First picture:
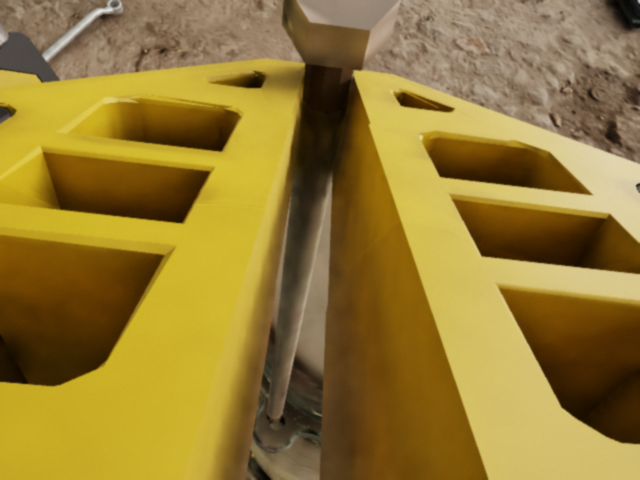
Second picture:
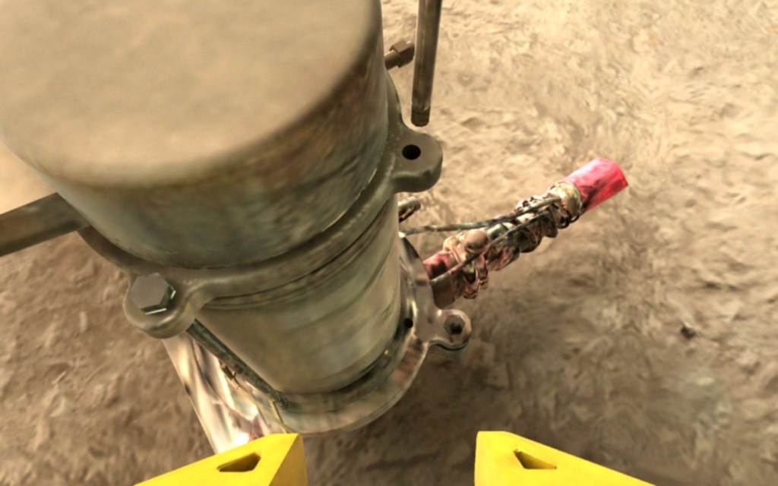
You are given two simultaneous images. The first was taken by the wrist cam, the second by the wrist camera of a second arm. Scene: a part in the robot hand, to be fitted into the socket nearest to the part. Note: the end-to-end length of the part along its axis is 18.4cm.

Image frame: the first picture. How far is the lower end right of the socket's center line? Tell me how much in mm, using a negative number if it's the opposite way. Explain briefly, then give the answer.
Lower end at (274, 416), socket at (277, 422)
Gap along the axis ≈ 15.7 mm
Pushed straight in, it lands at (272, 426)
Its miss has a component of 4.3 px left
Scale that way ≈ 2.63 px/mm
Offset = 4.3 / 2.63 = 1.6 mm
=> -1.6

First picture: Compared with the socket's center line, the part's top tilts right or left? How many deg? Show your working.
Lower end at (274, 416)
50 mm back along its center line: (280, 379)
If it were straight, that would be at (278, 371)
The difference has a component of 1.6 px right
At about 3.5 px/mm, that's 1.6 / 3.5 = 0.5 mm
Its top leans asin(0.5 / 50) = 1° that way, so its lower end points left
=> 1° right

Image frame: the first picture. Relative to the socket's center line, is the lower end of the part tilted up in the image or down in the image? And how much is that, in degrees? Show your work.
Lower end at (274, 416)
50 mm back along its center line: (280, 379)
If it were straight, that would be at (278, 371)
The difference has a component of 7.4 px down in the image
At about 3.41 px/mm, that's 7.4 / 3.41 = 2.2 mm
Its top leans asin(2.2 / 50) = 3° that way, so its lower end points up in the image
=> 3° up

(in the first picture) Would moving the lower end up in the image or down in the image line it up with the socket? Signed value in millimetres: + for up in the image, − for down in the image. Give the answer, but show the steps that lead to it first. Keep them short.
Lower end at (274, 416), socket at (277, 422)
Gap along the axis ≈ 15.7 mm
Pushed straight in, it lands at (272, 426)
Its miss has a component of 4.5 px down in the image
Scale that way ≈ 2.67 px/mm
Offset = 4.5 / 2.67 = 1.7 mm
=> 1.7
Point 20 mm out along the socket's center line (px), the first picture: (279, 408)
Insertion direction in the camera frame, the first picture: [-0.09, 0.50, 0.86]
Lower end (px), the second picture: (419, 121)
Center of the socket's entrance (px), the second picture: (411, 152)
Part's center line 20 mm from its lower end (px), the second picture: (424, 67)
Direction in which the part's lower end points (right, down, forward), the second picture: [-0.01, 0.47, 0.88]
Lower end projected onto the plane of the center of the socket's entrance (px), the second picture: (418, 154)
